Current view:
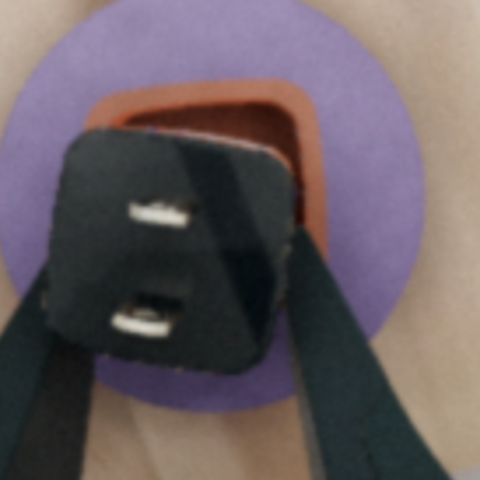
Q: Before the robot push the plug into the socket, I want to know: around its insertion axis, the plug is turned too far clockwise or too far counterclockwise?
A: Too far clockwise
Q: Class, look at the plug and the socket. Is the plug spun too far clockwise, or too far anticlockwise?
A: clockwise
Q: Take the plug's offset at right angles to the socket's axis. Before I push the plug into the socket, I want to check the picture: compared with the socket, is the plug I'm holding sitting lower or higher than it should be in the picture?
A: lower
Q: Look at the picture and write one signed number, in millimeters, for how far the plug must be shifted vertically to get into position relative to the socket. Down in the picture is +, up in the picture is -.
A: -4.0 mm
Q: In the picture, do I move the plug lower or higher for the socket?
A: Move it higher in the picture.
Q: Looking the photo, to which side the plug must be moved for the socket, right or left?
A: Right
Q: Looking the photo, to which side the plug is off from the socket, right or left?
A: Left
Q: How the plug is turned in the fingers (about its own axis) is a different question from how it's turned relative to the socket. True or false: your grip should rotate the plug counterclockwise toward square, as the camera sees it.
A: True
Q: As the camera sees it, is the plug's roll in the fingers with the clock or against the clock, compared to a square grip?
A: with the clock
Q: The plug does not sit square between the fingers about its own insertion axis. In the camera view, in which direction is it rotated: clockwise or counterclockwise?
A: Clockwise
